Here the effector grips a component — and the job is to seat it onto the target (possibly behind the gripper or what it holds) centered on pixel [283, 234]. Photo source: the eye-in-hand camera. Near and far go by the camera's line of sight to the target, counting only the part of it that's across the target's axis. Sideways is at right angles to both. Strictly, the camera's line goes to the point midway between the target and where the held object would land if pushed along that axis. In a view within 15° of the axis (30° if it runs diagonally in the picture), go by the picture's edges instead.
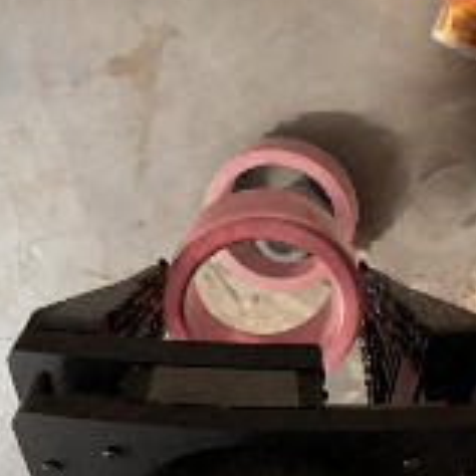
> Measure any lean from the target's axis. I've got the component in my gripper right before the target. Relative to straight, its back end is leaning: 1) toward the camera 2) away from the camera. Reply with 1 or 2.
1
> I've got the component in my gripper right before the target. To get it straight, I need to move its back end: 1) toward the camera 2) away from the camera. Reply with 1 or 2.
2
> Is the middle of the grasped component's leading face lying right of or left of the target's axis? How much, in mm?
Right, 0.6 mm
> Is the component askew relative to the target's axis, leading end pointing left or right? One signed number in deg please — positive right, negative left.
-12.6
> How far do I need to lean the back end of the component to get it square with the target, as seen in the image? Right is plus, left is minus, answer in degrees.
-12.6°
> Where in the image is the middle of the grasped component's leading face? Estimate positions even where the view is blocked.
[263, 274]
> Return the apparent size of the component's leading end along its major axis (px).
181 px
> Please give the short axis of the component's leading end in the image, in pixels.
161 px
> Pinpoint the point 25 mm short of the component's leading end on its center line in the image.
[263, 307]
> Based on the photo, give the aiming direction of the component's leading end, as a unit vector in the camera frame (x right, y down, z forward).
[0.09, -0.32, 0.94]
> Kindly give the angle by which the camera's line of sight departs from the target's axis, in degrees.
26.2 deg
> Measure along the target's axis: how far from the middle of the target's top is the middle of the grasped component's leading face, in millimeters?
Hard to tell from this far: roughly 35 to 61 mm. A closer look would settle it.
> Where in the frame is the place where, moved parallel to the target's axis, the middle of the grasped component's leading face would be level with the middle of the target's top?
[285, 235]
